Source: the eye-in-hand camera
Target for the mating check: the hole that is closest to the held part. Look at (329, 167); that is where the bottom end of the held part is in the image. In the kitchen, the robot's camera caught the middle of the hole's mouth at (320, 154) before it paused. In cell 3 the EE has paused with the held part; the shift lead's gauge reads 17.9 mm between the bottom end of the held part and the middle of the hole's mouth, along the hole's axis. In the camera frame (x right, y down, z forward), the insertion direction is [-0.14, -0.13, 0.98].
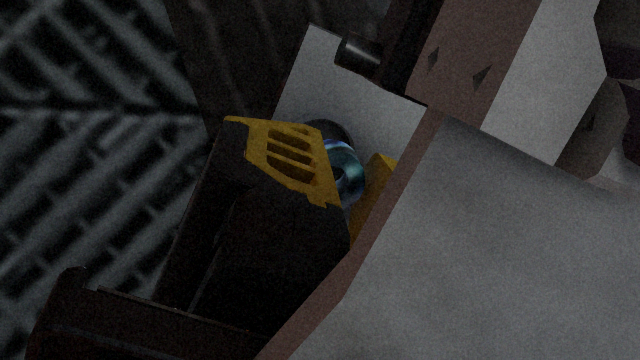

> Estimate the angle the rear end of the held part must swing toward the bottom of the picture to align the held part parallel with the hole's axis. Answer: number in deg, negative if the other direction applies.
-10

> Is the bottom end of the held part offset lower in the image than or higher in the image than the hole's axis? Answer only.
lower

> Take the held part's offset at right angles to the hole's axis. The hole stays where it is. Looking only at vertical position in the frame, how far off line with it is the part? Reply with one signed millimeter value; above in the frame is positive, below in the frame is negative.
-2 mm

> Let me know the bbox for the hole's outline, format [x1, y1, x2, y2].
[284, 118, 355, 190]

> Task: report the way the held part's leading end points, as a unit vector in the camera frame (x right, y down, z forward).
[-0.06, -0.31, 0.95]

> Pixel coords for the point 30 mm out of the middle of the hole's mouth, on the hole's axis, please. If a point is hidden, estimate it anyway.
(335, 165)

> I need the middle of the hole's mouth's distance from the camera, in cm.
20.2 cm

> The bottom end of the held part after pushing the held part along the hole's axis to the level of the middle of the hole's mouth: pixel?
(321, 161)

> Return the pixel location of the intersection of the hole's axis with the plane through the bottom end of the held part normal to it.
(328, 160)
